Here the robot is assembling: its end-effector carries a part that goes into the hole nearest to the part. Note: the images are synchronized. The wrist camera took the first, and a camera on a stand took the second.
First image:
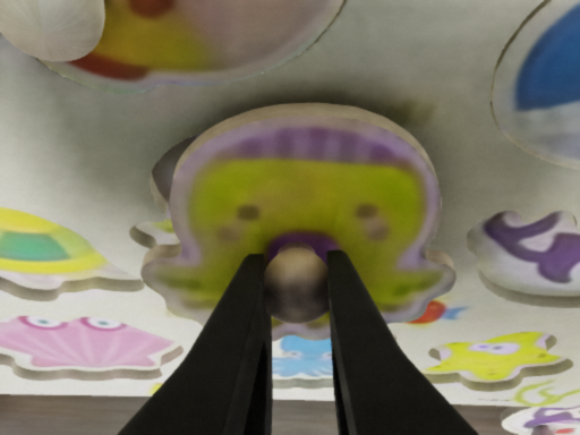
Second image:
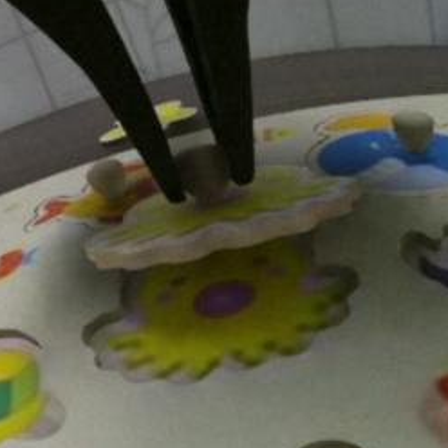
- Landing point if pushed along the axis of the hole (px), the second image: [231, 254]
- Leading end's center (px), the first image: [301, 241]
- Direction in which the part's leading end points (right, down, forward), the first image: [-0.01, -0.68, 0.73]
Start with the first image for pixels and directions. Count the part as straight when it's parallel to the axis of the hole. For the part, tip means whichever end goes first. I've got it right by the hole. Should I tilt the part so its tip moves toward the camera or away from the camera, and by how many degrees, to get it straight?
Tip toward the camera, 14.5°
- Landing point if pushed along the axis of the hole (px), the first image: [299, 191]
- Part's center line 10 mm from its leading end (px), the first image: [302, 282]
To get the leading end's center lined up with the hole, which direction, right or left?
Left
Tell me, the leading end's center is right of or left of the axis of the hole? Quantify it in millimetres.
Right, 5.3 mm
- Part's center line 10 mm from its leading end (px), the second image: [207, 171]
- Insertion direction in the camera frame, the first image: [-0.01, -0.84, 0.54]
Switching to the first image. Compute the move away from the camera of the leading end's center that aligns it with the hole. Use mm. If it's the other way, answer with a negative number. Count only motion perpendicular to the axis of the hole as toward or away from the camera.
+10.8
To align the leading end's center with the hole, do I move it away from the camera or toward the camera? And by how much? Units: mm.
Away, 10.8 mm
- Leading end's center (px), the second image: [220, 213]
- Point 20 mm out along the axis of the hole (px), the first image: [273, 309]
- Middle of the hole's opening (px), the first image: [273, 221]
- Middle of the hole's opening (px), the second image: [214, 286]
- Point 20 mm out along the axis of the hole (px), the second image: [190, 208]
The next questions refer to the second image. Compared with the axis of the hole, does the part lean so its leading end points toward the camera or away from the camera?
Toward
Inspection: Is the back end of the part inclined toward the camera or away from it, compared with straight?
The back end is inclined 14.5° away from the camera.
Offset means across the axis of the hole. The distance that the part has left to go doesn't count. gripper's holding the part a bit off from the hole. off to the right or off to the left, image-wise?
to the right
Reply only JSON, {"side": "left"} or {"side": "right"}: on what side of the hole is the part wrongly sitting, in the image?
{"side": "right"}
